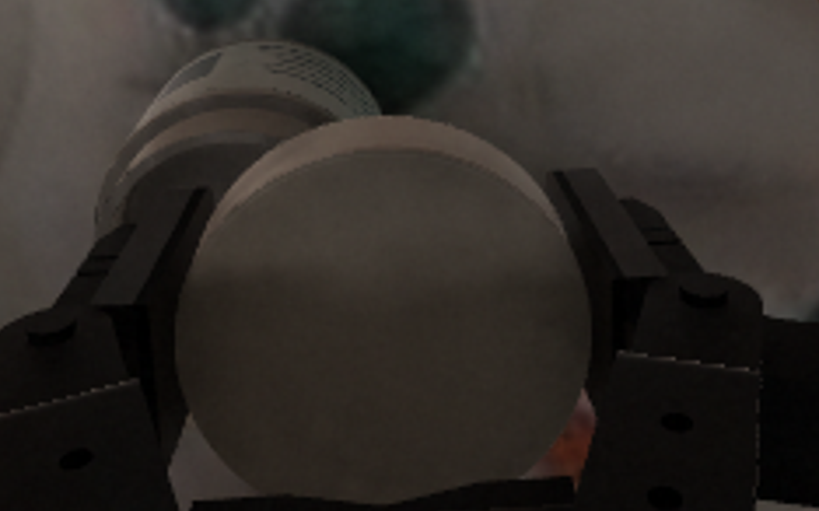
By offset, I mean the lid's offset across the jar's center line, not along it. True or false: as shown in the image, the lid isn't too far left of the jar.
True
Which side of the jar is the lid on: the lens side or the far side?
the lens side
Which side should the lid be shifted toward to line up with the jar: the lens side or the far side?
the far side
